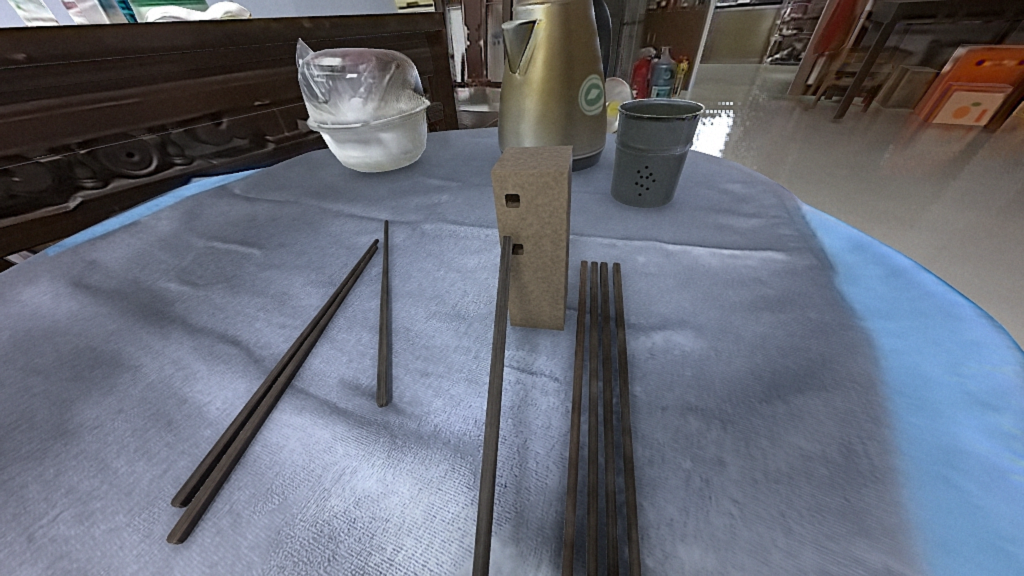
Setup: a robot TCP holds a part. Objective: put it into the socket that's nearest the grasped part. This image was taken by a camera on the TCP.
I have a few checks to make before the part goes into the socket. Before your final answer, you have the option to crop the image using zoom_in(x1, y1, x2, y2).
zoom_in(470, 210, 570, 310)
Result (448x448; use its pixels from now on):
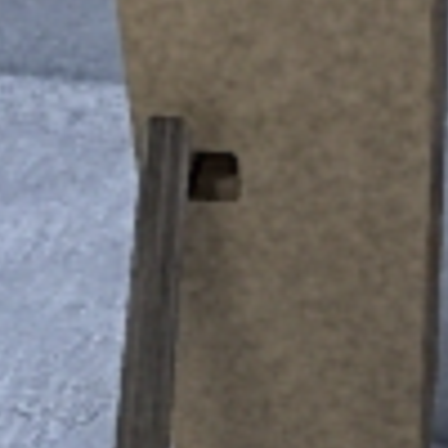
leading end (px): (167,126)
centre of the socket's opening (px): (210,176)
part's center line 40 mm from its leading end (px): (147,379)
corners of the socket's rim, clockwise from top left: (178,149), (238,151), (242,202), (183,200)
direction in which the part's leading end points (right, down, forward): [0.05, -0.83, 0.56]
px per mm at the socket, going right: 7.3
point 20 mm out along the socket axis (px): (181,263)
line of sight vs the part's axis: 47°
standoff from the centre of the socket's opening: 3.1 mm
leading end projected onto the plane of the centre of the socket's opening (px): (172,114)
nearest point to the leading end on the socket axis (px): (206,188)

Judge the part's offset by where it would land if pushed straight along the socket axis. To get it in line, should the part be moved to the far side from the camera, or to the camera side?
To the far side from the camera, 7.4 mm.

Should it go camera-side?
No.

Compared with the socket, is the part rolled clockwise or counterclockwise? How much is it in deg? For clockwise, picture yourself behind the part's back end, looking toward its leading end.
Can't tell exactly from this view: somewhere between 25° clockwise and 4° counterclockwise. I'd look again from closer, or from another side.

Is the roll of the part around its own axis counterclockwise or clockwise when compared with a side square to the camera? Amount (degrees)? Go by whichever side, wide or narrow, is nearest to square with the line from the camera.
Can't tell exactly from this view: somewhere between 20° clockwise and 8° counterclockwise. I'd look again from closer, or from another side.

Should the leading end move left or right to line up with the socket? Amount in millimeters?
right, 7.7 mm

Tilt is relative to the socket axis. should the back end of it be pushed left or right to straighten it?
left

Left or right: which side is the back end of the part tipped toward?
Right

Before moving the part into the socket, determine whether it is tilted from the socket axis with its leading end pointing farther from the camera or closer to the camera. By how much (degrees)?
closer, 12°

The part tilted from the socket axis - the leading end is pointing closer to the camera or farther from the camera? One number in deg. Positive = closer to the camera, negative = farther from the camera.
12
